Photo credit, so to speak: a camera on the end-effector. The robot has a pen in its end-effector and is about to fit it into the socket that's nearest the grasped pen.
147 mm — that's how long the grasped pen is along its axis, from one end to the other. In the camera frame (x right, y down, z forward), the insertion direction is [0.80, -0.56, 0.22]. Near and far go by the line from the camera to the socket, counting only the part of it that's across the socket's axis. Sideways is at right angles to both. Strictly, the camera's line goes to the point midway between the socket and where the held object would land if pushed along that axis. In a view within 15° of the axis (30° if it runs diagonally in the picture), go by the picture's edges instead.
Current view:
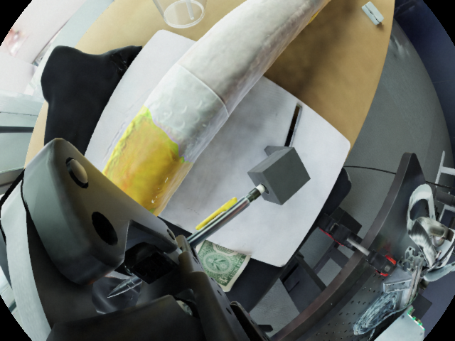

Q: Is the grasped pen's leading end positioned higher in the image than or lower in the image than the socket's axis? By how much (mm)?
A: Higher, 2 mm
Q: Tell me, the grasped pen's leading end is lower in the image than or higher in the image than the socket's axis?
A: Higher
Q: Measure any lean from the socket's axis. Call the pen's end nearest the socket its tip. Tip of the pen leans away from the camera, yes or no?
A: Yes
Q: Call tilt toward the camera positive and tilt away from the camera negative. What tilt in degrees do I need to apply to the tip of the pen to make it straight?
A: +6°
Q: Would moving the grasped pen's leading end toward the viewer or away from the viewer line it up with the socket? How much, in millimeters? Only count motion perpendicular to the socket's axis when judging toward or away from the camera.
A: Unclear from this view: somewhere between 0 mm and 11 mm away. I'd look again from closer, or from another side.
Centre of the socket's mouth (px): (264, 188)
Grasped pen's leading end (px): (262, 187)
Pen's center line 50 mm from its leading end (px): (209, 229)
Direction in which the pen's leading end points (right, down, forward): [0.77, -0.55, 0.32]
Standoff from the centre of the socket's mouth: 2 mm
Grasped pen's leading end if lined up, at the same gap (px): (263, 190)
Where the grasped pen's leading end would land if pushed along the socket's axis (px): (264, 185)
